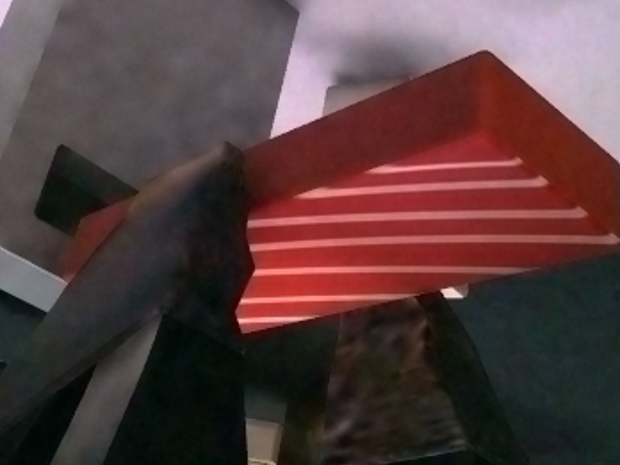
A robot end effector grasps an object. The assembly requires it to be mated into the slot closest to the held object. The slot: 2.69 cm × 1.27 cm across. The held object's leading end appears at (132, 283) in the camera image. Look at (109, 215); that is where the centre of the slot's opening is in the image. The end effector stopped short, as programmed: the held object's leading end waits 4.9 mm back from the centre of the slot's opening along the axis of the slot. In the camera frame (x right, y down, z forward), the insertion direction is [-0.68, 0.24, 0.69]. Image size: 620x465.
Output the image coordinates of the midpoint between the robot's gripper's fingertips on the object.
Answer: (303, 204)
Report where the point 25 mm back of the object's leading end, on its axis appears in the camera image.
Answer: (239, 250)
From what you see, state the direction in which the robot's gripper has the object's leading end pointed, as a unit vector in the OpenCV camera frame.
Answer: [-0.63, 0.37, 0.69]
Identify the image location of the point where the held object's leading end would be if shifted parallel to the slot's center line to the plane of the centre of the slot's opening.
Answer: (113, 284)
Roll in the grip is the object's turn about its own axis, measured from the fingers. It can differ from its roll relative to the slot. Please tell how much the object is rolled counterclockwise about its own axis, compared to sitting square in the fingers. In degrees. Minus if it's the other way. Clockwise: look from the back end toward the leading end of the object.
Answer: -1
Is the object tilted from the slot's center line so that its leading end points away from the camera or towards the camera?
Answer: Away
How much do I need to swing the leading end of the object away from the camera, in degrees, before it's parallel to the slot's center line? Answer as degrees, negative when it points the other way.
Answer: -2
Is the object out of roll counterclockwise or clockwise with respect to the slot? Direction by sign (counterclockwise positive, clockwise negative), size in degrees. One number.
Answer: -2
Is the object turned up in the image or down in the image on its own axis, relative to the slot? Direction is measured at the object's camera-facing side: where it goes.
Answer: Up
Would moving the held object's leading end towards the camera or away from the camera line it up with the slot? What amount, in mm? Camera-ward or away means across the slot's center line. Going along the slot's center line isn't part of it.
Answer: 0.6 mm away
